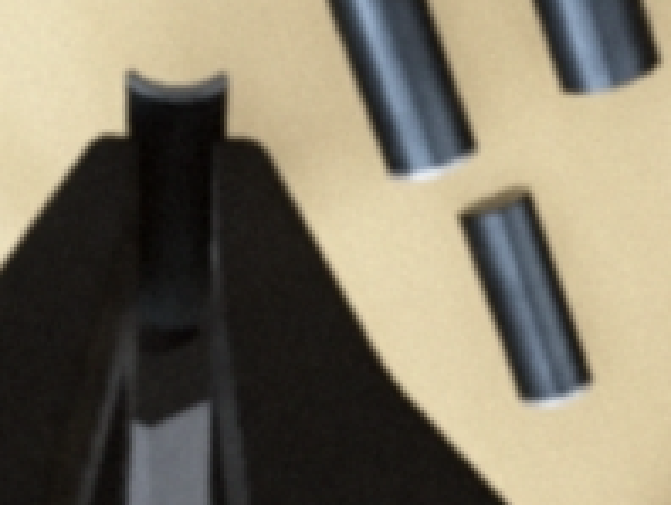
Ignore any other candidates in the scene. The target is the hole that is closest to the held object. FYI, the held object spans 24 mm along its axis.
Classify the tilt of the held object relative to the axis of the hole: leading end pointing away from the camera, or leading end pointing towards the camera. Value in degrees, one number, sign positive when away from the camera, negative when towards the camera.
0.5

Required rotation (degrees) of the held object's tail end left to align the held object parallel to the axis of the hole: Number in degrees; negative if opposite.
-0.1

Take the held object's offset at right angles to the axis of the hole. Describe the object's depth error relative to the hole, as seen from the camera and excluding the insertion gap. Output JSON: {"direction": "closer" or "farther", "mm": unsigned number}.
{"direction": "closer", "mm": 4}

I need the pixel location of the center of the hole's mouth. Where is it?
(153,338)

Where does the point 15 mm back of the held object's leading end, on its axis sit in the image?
(176,176)

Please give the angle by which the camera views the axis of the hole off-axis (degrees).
37.1

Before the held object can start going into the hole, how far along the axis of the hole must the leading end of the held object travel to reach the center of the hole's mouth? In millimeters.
8 mm

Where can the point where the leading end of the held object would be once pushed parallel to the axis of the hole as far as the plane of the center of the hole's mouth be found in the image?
(175,387)
